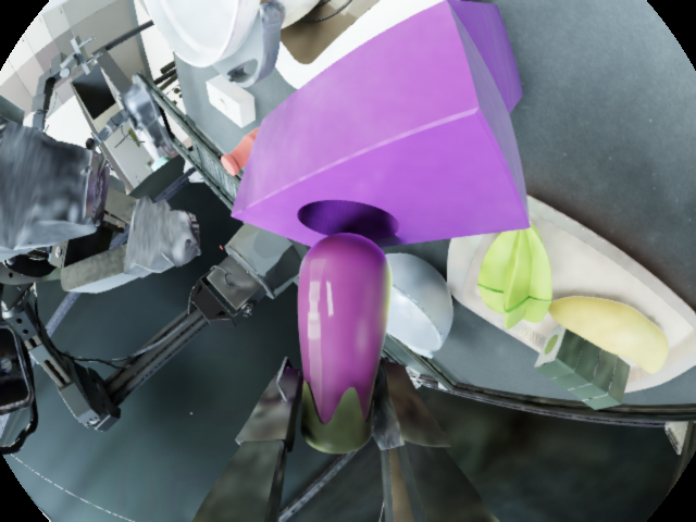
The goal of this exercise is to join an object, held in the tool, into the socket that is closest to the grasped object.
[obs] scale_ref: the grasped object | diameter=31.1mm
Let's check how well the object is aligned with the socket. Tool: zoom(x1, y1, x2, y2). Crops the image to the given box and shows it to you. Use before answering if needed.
zoom(140, 120, 490, 470)
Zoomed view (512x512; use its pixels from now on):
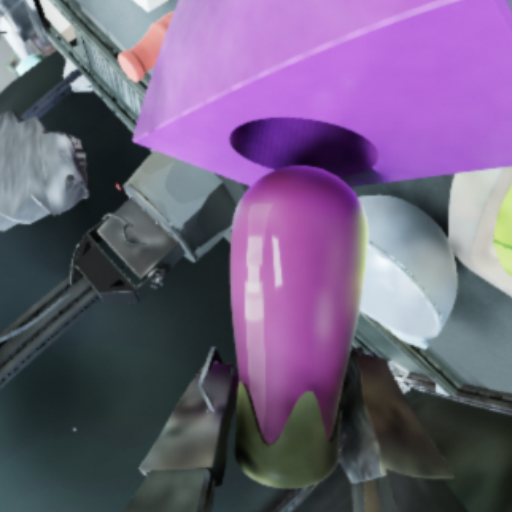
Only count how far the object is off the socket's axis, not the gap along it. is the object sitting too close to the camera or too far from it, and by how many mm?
too far from the camera, 4 mm
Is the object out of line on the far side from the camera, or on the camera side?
On the far side from the camera, 4 mm.
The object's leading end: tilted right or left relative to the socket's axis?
Left
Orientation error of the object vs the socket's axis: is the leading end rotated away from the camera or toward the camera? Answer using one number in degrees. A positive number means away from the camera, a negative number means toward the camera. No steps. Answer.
0
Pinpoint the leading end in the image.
(303, 169)
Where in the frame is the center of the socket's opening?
(303, 151)
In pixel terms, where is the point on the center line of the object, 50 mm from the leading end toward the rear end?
(291, 384)
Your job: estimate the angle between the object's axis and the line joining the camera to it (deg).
71°
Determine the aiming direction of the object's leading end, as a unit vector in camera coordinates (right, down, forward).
[0.06, -0.97, 0.24]
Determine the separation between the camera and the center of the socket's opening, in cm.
9.2 cm
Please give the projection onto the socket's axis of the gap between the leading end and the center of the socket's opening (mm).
3 mm
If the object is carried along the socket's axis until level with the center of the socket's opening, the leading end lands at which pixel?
(305, 158)
